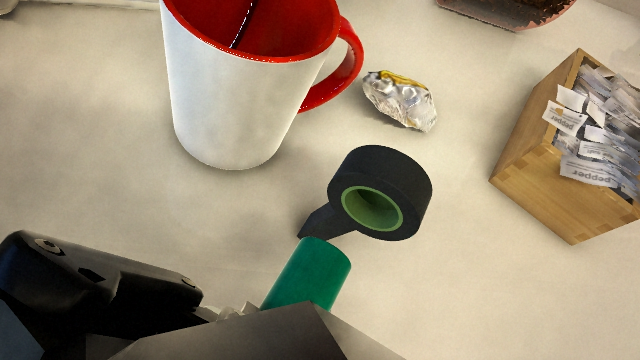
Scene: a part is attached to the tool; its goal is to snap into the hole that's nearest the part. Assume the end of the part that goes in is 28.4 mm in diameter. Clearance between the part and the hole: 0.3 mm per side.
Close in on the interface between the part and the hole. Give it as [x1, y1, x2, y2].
[260, 130, 450, 320]
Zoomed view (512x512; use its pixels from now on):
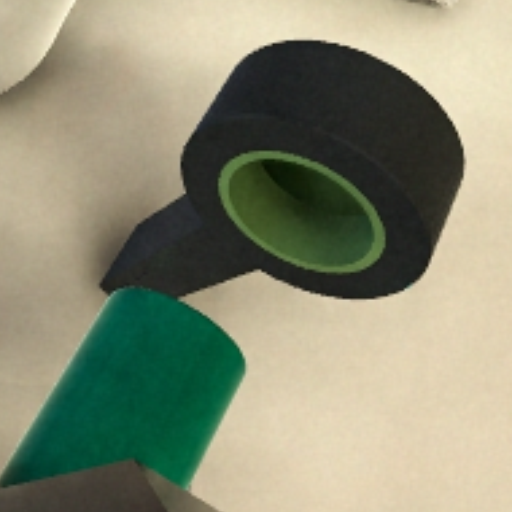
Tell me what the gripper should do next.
Swing the part's back end 3 degrees nearer to the camera, pivoting on its leading end. Move the part 9.3 mm to the right and 11.4 mm nearer to the camera. Then slide it straight in.
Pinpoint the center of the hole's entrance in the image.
(299, 214)
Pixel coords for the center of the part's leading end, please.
(177, 333)
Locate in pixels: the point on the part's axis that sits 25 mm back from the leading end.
(109, 454)
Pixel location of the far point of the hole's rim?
(278, 250)
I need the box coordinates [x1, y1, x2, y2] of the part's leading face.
[109, 284, 248, 379]
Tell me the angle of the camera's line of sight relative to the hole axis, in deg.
55 degrees
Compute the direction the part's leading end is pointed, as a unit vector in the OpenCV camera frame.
[0.47, -0.72, 0.52]
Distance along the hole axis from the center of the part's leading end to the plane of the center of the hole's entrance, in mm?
27.9 mm
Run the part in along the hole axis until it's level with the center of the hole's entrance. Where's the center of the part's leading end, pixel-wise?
(240, 220)
